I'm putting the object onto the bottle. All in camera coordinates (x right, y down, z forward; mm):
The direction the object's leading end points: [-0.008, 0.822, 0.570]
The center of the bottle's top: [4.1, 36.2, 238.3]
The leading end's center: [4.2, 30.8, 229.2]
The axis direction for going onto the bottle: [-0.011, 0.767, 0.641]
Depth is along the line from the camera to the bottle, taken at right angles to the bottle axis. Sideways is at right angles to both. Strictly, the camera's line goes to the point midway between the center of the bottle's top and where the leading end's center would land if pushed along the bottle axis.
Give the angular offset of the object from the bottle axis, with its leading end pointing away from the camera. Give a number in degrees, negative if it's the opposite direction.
-5
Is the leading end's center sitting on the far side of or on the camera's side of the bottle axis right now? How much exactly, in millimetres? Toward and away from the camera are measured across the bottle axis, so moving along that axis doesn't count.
camera's side, 4 mm
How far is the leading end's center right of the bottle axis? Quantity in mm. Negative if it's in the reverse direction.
0
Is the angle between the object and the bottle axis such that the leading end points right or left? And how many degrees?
0°
